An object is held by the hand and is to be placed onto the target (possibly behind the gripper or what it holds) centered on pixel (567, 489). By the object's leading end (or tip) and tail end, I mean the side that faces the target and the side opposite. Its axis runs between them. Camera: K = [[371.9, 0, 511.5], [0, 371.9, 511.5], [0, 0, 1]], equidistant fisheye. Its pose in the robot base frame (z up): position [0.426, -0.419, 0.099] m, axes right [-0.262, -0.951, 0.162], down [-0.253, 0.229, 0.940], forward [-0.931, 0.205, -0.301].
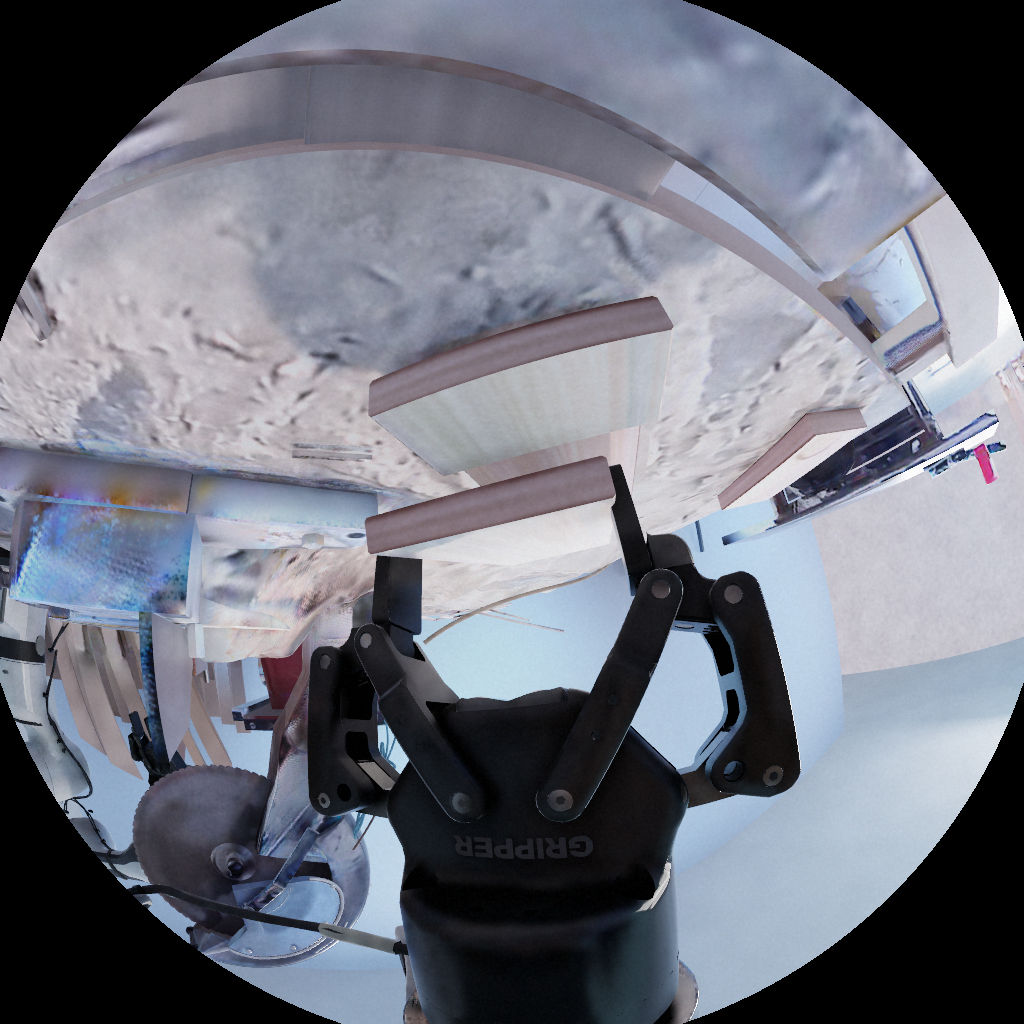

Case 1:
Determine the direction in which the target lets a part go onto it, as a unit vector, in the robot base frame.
[0.00, 0.00, -1.00]
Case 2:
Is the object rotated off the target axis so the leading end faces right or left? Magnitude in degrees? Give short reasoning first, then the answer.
Leading end at (533, 525)
10 mm back along its center line: (537, 544)
If it were straight, that would be at (536, 544)
The difference has a component of 0.2 px right
At about 1.98 px/mm, that's 0.2 / 1.98 = 0.1 mm
Its tail end leans asin(0.1 / 10) = 1° that way, so its leading end points left
Answer: left, 1 degree
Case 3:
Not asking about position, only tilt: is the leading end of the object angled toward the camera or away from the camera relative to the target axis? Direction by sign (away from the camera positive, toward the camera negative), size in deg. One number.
-6
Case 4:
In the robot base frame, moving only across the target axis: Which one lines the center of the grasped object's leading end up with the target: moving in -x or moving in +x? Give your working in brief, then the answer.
Move right ≈ 21.2 mm, along [-0.11, -0.99, 0.00]
Move away from the camera ≈ 5.3 mm, along [-0.99, 0.11, 0.00]
x: 21.2 × -0.11 + 5.3 × -0.99 = -7.6 mm
Answer: -x
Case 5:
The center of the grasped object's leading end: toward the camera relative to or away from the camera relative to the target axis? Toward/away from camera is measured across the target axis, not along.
toward
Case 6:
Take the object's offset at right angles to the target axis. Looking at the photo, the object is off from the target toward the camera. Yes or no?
Yes
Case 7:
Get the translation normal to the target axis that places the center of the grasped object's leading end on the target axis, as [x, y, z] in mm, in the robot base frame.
[-7.6, -20.5, 0.0]
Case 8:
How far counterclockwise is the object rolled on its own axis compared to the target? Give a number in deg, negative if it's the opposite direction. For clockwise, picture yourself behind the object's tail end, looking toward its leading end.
0
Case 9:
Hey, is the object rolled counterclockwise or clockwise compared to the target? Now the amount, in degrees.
0 degrees
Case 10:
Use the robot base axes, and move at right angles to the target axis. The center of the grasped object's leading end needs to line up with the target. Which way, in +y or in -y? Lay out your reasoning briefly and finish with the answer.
Move right ≈ 21.2 mm, along [-0.11, -0.99, 0.00]
Move away from the camera ≈ 5.3 mm, along [-0.99, 0.11, 0.00]
y: 21.2 × -0.99 + 5.3 × 0.11 = -20.4 mm
Answer: -y
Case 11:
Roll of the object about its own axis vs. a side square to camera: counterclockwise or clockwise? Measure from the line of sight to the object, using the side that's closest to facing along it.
counterclockwise
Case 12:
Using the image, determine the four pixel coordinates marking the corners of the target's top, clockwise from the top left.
(428, 440), (646, 381), (630, 513), (532, 535)
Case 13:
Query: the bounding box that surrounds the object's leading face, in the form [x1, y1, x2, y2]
[364, 454, 606, 550]
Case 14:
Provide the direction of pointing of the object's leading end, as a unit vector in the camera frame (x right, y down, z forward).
[-0.19, -0.96, 0.20]
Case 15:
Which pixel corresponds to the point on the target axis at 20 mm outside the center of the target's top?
(575, 524)
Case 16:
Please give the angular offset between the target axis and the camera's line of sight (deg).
71 degrees
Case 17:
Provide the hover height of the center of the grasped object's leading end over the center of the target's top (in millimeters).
17.2 mm
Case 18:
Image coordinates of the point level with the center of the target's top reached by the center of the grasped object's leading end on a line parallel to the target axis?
(527, 494)
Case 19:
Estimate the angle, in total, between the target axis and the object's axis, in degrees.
6 degrees
